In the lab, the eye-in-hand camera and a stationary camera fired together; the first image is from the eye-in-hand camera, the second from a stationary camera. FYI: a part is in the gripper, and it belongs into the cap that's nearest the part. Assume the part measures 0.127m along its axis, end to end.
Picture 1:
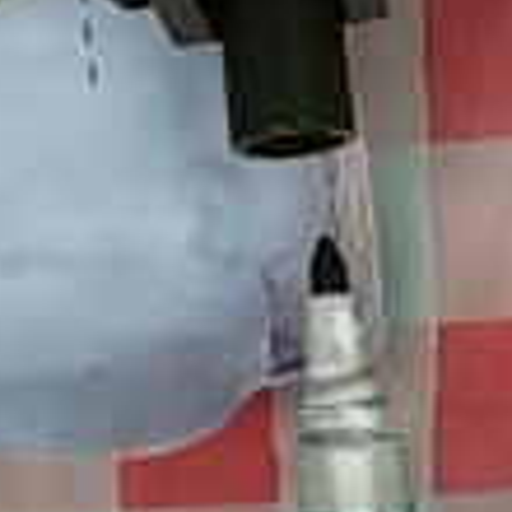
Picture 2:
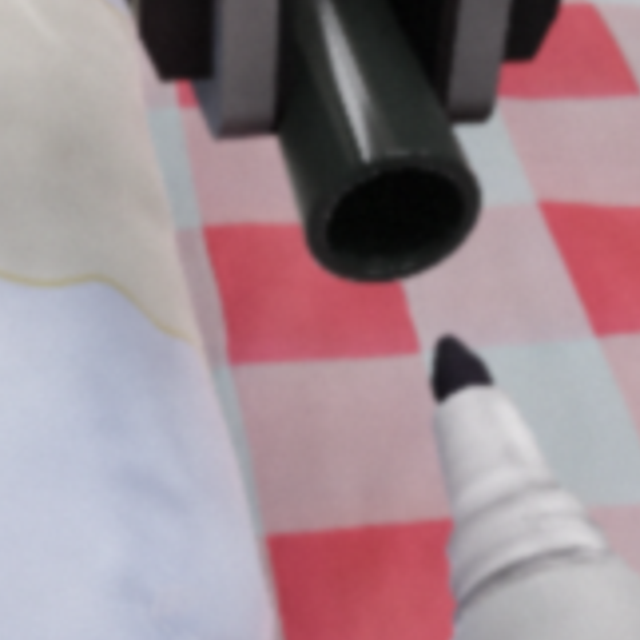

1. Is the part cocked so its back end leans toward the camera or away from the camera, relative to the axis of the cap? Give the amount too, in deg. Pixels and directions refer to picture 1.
2.2 degrees away
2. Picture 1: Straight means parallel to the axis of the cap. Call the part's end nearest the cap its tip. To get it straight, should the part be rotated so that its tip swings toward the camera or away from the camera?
Away from the camera
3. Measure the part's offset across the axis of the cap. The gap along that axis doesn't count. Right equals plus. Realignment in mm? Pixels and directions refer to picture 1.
-2 mm
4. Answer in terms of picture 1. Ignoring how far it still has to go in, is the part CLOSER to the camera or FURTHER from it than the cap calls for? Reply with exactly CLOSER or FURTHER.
FURTHER
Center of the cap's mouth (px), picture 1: [294, 144]
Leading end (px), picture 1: [324, 236]
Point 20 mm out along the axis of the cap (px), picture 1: [313, 306]
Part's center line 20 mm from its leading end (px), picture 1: [342, 391]
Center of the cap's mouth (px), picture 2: [395, 221]
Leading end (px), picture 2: [445, 340]
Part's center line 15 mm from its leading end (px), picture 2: [499, 486]
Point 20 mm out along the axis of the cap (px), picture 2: [461, 395]
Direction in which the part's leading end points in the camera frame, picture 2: [-0.23, -0.69, 0.68]
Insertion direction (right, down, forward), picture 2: [-0.23, -0.67, 0.71]
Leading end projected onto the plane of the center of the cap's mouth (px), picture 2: [410, 249]
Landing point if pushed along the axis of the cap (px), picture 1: [314, 148]
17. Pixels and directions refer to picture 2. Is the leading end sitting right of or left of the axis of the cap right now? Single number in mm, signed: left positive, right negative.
0
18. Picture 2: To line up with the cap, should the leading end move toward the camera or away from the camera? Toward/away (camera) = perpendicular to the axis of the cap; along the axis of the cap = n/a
Toward
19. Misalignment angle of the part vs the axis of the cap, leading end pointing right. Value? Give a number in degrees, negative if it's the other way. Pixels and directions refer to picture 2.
0.6
